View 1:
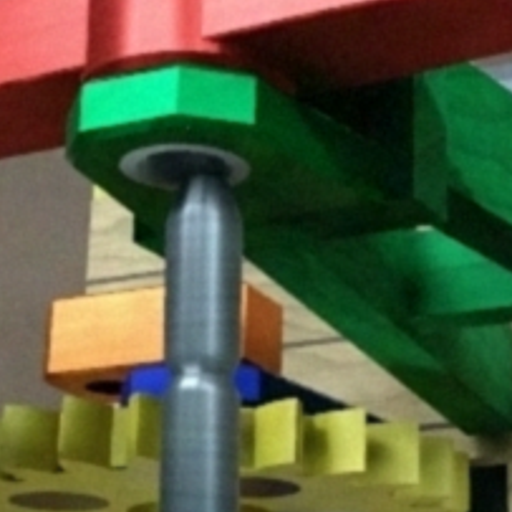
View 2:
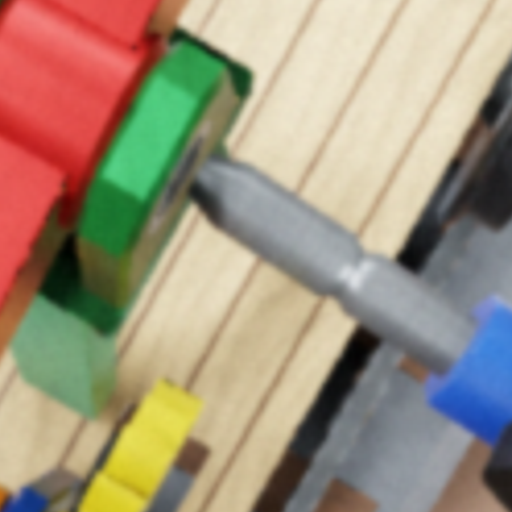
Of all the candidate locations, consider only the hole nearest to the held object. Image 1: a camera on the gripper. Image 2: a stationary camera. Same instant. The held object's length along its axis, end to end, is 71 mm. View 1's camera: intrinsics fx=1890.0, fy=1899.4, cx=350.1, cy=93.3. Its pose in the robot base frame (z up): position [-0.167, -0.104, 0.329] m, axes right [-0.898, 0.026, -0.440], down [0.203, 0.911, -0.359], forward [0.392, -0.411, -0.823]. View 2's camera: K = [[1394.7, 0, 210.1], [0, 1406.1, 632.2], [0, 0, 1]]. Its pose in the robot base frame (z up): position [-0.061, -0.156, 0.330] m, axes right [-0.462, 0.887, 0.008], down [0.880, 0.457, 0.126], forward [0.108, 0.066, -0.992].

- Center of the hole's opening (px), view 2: (179, 176)
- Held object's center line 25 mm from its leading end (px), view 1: (200, 457)
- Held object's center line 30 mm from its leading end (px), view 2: (447, 340)
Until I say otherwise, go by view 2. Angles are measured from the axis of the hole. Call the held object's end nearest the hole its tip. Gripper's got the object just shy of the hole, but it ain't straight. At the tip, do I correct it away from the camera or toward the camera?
Away
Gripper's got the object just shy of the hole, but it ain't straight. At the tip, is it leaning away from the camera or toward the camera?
Toward
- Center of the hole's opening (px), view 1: (185, 166)
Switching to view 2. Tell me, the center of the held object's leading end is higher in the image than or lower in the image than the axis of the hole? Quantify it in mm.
Higher, 1.2 mm
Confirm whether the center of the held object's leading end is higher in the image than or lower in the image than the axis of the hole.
Higher
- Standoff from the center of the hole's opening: 1.2 mm
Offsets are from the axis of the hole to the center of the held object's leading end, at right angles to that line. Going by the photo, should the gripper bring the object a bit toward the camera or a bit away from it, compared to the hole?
A bit toward the camera, 1.5 mm.
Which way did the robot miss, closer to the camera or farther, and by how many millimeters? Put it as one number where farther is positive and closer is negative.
+1.5 mm
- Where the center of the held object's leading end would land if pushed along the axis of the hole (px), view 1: (205, 168)
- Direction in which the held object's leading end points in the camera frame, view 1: [0.00, -0.96, 0.29]
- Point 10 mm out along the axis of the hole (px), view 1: (180, 271)
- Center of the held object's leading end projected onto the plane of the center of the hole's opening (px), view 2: (186, 165)
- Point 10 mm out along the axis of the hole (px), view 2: (268, 230)
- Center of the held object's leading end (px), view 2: (197, 172)
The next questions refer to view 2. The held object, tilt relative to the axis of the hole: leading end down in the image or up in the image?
Up
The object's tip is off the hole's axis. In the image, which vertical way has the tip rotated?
Up
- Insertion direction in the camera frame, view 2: [-0.87, -0.49, -0.08]
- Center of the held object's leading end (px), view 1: (205, 181)
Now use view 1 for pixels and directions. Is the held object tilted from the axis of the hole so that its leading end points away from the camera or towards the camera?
Towards
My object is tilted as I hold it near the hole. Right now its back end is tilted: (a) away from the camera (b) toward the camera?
a
